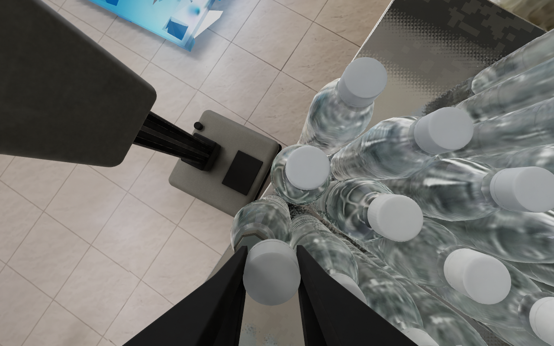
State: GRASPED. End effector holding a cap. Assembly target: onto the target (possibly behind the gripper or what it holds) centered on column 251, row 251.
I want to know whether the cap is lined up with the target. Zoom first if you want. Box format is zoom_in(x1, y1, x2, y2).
zoom_in(220, 206, 360, 346)
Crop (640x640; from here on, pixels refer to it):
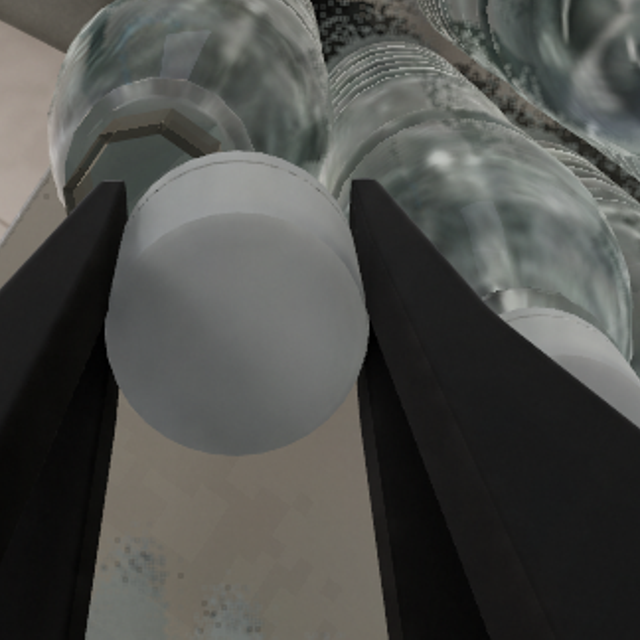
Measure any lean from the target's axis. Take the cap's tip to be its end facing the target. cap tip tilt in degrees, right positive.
-7
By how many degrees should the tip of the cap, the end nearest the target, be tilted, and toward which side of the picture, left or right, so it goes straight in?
7° to the right
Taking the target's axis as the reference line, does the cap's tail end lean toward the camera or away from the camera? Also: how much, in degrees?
away, 9°
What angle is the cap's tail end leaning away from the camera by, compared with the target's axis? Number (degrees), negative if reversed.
9
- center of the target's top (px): (144, 207)
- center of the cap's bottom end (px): (237, 262)
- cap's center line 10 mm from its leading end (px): (237, 313)
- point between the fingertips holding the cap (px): (238, 220)
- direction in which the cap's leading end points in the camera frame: [-0.03, -0.10, 0.99]
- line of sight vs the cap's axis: 31°
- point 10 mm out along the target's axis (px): (131, 231)
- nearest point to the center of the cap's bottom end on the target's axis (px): (123, 247)
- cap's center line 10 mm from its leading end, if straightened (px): (231, 296)
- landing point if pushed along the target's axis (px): (244, 220)
